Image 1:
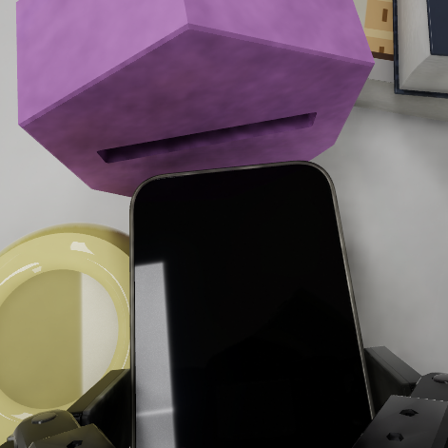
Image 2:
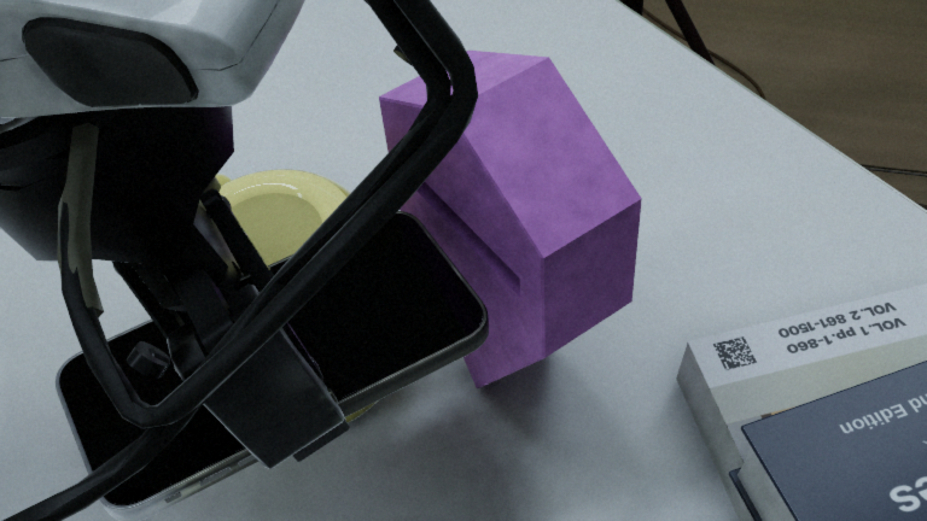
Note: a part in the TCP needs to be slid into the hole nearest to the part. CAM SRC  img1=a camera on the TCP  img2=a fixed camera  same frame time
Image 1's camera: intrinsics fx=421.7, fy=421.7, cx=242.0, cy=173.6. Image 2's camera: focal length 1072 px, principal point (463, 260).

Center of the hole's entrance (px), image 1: (209, 138)
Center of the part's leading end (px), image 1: (230, 170)
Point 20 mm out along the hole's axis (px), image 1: (219, 192)
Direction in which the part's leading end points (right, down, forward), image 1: [-0.10, -0.94, 0.34]
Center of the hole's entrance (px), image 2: (459, 226)
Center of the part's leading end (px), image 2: (451, 267)
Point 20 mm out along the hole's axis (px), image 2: (415, 251)
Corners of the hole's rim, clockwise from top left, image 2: (403, 160), (519, 278), (520, 298), (406, 180)
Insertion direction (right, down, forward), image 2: [0.81, -0.48, 0.33]
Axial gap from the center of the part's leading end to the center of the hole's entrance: 8.4 mm
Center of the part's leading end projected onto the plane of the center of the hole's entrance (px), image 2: (469, 256)
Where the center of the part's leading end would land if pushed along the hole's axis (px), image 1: (225, 150)

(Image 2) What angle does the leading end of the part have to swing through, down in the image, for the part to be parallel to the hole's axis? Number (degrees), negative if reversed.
-5

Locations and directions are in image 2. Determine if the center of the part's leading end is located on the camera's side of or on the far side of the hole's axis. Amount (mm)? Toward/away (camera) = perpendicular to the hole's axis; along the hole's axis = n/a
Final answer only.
Far side, 7.4 mm

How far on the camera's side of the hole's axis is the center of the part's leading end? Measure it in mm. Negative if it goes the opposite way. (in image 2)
-7.4

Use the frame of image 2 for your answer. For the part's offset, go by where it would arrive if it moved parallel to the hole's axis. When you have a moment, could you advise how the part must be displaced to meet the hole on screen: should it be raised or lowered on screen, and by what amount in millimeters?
Raised, 11.8 mm

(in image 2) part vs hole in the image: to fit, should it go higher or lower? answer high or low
high

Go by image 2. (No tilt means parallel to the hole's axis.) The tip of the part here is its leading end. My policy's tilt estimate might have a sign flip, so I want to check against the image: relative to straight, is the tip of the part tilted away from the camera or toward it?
The tip is tilted toward the camera.

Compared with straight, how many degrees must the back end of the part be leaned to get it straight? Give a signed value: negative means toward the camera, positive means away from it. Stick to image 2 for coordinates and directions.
-3°

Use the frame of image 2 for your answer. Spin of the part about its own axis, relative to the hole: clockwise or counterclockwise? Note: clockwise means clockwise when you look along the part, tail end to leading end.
Counterclockwise

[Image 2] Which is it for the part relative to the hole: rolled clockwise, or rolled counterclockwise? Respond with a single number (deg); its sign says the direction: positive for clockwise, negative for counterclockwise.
-2

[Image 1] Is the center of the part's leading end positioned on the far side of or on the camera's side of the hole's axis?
Far side
